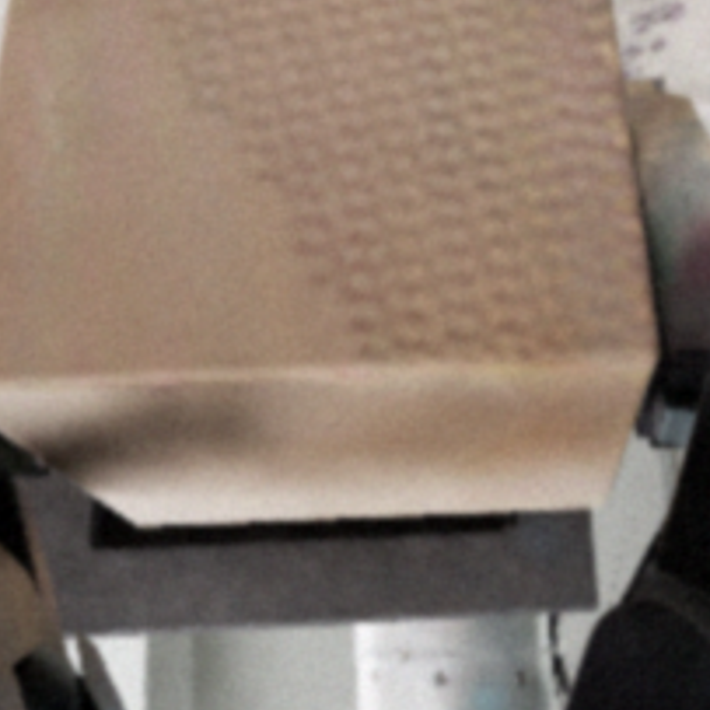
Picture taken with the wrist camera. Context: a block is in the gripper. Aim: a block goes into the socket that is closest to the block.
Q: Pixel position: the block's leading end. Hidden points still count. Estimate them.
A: (368, 295)
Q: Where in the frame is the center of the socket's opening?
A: (305, 328)
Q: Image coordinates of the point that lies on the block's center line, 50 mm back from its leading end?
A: (314, 114)
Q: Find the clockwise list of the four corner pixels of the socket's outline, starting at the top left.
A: (108, 139), (491, 136), (518, 531), (89, 550)
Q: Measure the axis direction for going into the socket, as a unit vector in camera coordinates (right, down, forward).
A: [-0.10, 0.33, 0.94]
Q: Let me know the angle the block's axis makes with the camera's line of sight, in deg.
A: 22°
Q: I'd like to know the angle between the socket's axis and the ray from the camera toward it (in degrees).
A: 9°
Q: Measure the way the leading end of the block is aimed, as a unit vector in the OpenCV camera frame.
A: [0.07, 0.49, 0.87]
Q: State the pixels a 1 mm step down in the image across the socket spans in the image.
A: 6.6
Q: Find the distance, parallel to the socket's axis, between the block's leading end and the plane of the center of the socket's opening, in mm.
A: Hard to tell when looking along the axis: about 10 to 29 mm. A look from the side would help.
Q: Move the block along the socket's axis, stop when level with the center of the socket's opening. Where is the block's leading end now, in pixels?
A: (360, 318)
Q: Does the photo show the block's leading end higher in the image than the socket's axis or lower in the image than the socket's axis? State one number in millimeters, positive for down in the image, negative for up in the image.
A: -2
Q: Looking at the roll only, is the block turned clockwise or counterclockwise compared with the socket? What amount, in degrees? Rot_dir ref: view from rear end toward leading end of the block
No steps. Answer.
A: Clockwise, 1°
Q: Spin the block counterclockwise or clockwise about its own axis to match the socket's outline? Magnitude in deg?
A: Counterclockwise, 1°
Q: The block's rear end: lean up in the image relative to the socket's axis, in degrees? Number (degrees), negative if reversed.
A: 10
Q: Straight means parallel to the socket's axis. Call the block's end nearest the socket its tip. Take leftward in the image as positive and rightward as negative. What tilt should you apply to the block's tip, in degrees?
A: 10°
